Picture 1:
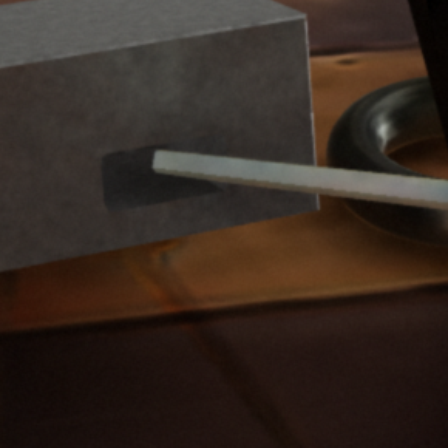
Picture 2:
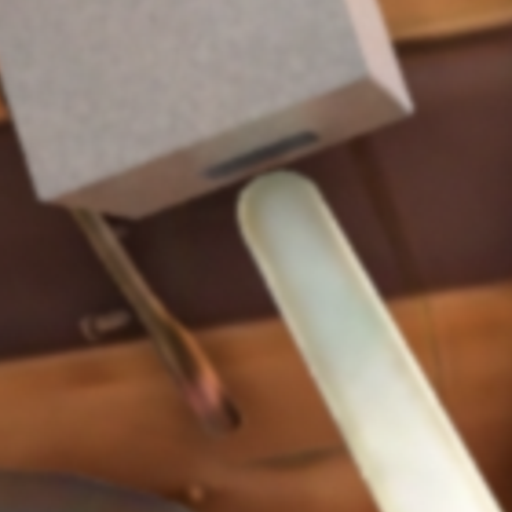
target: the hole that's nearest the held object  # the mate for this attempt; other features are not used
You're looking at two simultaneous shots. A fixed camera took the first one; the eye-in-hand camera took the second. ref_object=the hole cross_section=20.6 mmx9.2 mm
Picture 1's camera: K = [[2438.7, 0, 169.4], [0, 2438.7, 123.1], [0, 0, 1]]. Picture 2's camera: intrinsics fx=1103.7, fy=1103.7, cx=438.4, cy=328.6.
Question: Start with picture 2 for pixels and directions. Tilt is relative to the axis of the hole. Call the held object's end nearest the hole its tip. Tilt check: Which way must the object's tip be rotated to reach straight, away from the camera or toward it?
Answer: The tip must be rotated 10° toward the camera.

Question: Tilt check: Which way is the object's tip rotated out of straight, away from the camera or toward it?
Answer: The tip is rotated 10° away from the camera.

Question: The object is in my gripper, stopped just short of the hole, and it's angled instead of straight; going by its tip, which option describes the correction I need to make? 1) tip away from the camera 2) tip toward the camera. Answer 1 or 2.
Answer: 2

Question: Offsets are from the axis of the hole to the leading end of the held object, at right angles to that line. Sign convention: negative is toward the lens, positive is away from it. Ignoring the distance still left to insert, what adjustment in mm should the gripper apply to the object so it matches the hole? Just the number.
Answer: 2.3

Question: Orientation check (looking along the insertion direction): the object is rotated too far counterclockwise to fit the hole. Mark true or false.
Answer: False

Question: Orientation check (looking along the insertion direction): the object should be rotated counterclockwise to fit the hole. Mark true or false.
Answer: True

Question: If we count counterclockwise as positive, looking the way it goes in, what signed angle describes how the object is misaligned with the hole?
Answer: -19°

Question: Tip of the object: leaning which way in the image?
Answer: Left

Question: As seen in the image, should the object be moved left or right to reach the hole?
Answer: Right

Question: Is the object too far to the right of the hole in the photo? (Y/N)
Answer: N
